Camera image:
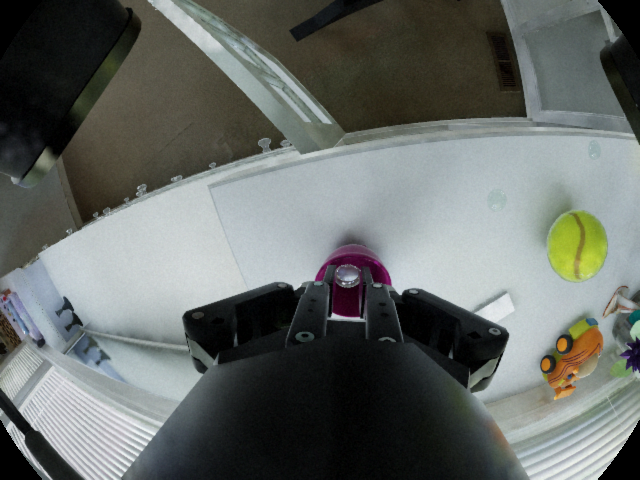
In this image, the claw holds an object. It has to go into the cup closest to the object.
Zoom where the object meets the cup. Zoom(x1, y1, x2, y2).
zoom(280, 180, 470, 370)
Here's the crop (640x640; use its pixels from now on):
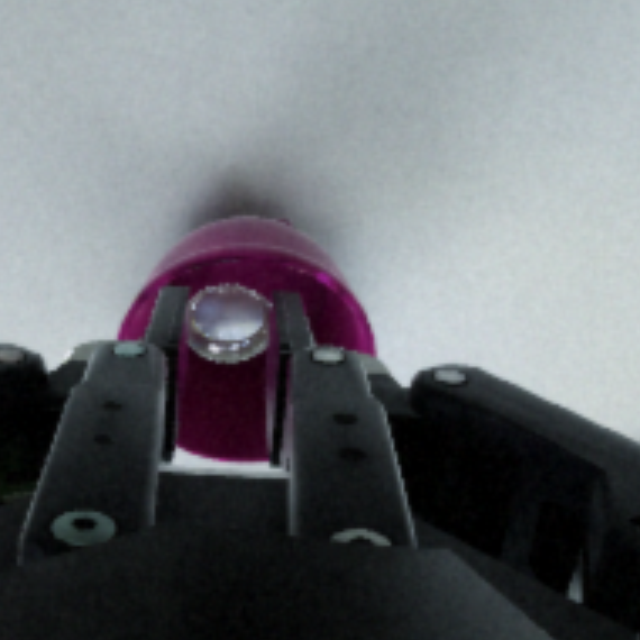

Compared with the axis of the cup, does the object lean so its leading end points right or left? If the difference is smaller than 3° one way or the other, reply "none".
none

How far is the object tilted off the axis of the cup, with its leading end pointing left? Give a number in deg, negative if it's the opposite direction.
0

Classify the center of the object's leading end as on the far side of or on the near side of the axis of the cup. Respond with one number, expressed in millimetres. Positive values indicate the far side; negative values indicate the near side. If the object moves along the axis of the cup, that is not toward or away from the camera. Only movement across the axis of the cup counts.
-16.6

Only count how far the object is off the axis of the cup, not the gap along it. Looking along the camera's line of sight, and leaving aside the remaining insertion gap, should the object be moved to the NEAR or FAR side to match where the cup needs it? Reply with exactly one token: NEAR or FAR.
FAR

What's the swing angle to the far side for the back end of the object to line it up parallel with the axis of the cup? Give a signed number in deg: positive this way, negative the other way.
-8
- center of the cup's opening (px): [245, 368]
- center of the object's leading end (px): [228, 315]
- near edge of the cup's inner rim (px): [250, 261]
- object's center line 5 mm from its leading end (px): [228, 331]
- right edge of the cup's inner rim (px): [367, 372]
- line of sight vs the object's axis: 42°
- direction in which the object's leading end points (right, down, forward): [0.11, -0.56, 0.82]
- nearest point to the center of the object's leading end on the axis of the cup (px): [244, 380]
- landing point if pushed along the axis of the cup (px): [229, 304]
